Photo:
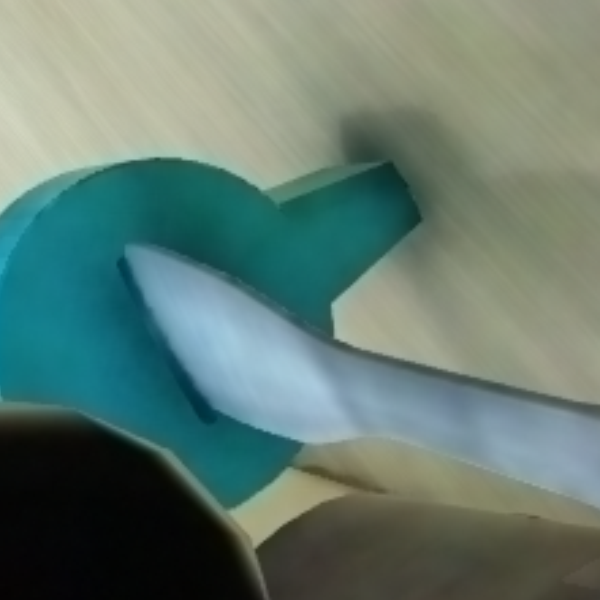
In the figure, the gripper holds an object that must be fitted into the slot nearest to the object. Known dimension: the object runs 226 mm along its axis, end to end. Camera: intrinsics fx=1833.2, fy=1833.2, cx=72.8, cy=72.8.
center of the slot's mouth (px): (167, 340)
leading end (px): (157, 318)
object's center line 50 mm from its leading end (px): (322, 367)
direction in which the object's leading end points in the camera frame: [-0.27, 0.04, 0.96]
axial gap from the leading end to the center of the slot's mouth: 2.9 mm
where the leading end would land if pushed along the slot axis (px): (149, 317)
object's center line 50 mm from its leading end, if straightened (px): (328, 337)

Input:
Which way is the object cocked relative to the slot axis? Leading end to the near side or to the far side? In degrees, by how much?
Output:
0°

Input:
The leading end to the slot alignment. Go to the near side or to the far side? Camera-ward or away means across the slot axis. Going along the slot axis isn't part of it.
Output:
far side

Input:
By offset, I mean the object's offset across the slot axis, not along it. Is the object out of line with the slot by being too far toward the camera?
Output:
Yes
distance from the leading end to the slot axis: 3.6 mm
